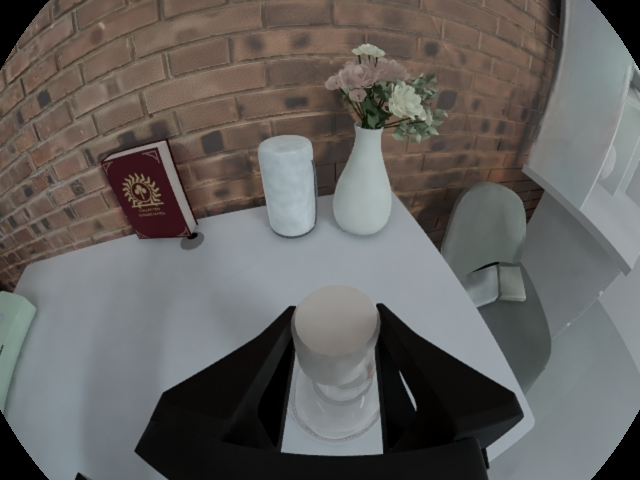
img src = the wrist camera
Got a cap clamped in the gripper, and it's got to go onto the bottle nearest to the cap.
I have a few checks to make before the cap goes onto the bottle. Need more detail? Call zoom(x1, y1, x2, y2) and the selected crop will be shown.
zoom(250, 280, 410, 440)
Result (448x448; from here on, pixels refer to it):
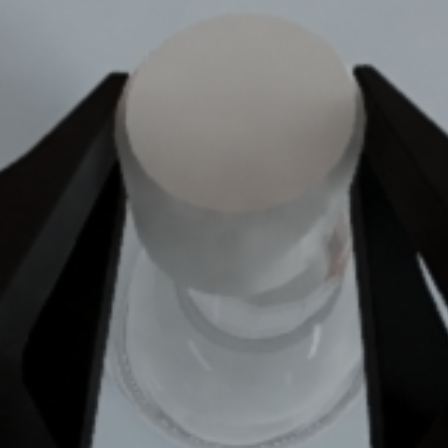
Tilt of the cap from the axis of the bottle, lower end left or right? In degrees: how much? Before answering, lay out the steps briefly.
Lower end at [236, 195]
20 mm back along its center line: [239, 138]
If it were straight, that would be at [240, 147]
The difference has a component of 2.7 px left
At about 6.73 px/mm, that's 2.7 / 6.73 = 0.4 mm
Its top leans asin(0.4 / 20) = 1° that way, so its lower end points right
Final answer: right, 1°
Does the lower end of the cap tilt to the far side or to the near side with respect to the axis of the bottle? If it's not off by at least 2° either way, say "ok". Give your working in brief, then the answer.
If it were straight, the cap would be seen about 21° from end-on
It's seen about 26° from end-on
Its top leans 26 - 21 = 5° to the far side, so its lower end points to the near side
Final answer: near side
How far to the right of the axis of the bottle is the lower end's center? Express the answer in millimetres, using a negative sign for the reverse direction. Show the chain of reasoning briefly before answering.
Lower end at [236, 195], bottle at [268, 231]
Gap along the axis ≈ 9.7 mm
Pushed straight on, it lands at [235, 213]
Its miss has a component of 35.0 px left
Scale that way ≈ 5.46 px/mm
Offset = 35.0 / 5.46 = 6.4 mm
Final answer: -6.4
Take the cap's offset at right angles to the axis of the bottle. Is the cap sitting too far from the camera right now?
Yes
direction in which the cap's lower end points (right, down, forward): [0.03, 0.77, 0.63]
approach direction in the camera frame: [0.02, 0.72, 0.69]
